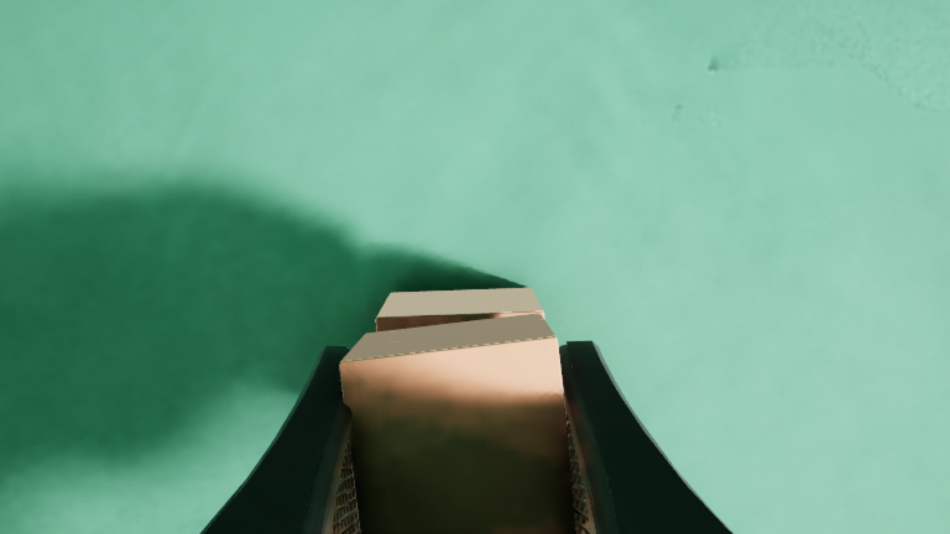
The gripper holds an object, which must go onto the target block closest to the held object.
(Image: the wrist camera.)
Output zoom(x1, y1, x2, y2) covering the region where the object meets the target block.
zoom(290, 190, 620, 520)
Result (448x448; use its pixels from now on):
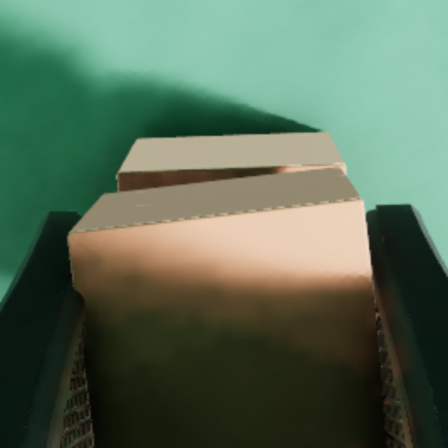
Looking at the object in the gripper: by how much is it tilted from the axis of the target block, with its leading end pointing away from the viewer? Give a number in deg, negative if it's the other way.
3.7
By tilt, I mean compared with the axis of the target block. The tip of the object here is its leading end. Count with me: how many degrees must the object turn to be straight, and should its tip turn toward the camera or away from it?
3.7 degrees, toward the camera.
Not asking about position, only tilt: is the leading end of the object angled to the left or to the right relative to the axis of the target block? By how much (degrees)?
Right, 0.4 deg
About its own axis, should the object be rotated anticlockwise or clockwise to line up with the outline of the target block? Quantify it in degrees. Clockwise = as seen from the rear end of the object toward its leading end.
Clockwise, 4.6 deg
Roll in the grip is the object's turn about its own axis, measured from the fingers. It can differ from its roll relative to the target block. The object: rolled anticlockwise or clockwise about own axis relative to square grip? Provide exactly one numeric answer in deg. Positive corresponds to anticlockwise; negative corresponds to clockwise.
5.5
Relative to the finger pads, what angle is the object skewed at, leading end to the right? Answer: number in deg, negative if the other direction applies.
0.3
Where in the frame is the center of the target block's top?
[235, 275]
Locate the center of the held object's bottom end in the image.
[234, 294]
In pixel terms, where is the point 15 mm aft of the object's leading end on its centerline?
[233, 322]
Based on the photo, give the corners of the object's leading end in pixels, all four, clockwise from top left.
[101, 193], [341, 165], [366, 393], [129, 420]
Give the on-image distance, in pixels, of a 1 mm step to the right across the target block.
7.4
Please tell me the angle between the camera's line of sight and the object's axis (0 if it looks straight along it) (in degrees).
12.6 deg
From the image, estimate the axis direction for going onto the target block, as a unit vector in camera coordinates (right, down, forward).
[-0.01, -0.12, 0.99]
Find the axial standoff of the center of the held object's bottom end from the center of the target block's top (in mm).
8.5 mm
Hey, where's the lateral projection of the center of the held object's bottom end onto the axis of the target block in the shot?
[235, 293]
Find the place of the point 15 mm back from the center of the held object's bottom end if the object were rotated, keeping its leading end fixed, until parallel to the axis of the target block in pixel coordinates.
[234, 330]
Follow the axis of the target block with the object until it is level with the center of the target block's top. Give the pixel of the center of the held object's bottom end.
[235, 276]
